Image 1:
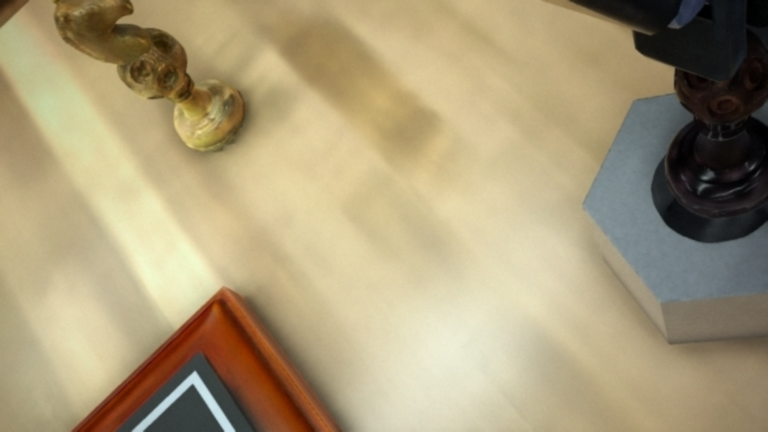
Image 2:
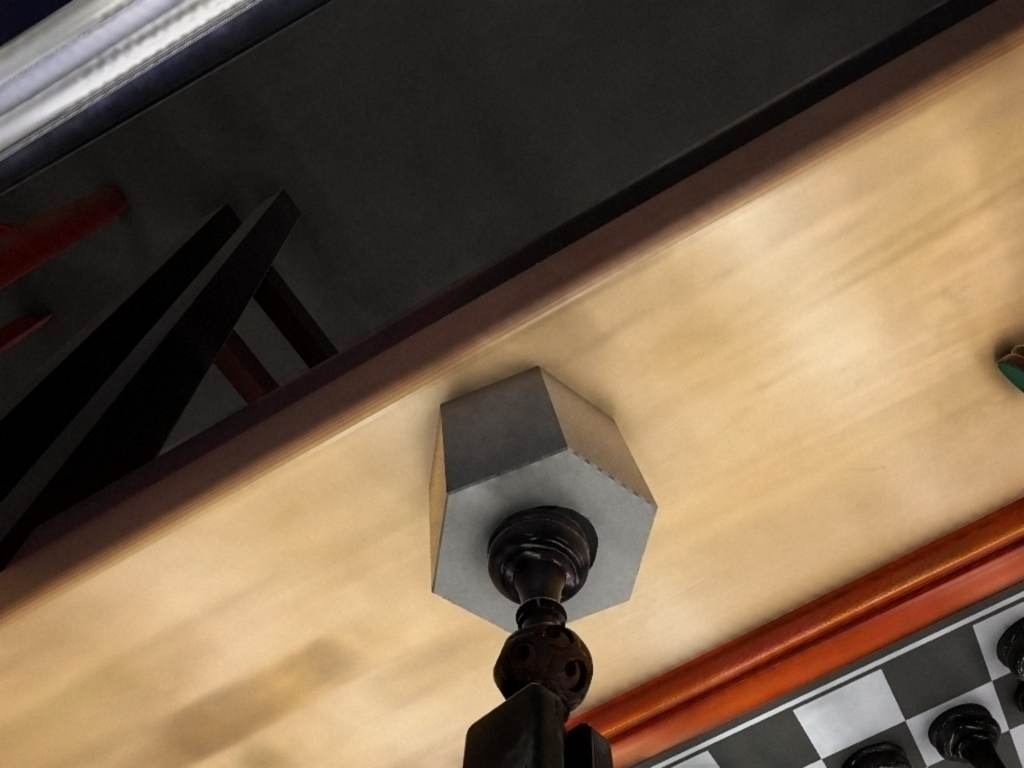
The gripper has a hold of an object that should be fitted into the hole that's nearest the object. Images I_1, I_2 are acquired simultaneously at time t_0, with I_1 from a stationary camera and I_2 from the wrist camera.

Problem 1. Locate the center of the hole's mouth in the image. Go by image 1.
(713, 186)

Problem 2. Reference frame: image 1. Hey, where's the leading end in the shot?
(723, 173)

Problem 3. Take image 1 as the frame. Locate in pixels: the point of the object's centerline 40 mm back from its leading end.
(719, 83)

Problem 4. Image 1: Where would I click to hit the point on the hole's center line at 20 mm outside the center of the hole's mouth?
(713, 155)

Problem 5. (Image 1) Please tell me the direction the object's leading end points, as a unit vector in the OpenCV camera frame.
[0.35, 0.46, 0.81]

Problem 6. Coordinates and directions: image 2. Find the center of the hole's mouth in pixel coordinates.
(544, 551)

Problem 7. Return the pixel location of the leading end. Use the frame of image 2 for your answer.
(538, 548)

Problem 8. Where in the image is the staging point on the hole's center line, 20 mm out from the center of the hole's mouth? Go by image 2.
(556, 601)

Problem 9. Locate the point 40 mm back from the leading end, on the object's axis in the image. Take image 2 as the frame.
(541, 660)

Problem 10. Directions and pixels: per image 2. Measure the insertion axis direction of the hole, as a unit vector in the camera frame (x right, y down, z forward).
[-0.12, -0.45, 0.89]

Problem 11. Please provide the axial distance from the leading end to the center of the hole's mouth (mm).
1.9 mm

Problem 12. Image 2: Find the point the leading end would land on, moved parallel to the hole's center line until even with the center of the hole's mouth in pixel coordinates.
(537, 543)

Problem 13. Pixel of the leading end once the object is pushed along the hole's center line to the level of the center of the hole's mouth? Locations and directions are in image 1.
(723, 176)

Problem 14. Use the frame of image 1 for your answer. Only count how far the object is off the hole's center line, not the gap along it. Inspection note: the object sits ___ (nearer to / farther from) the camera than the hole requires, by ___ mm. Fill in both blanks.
Farther from, 2.9 mm

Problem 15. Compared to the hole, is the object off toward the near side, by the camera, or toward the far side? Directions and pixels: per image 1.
Toward the far side, 2.9 mm.

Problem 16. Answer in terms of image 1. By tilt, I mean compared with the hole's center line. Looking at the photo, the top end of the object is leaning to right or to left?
left

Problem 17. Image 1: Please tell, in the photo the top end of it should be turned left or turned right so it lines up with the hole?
right

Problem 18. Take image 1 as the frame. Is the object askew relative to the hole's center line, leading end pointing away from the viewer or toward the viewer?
toward
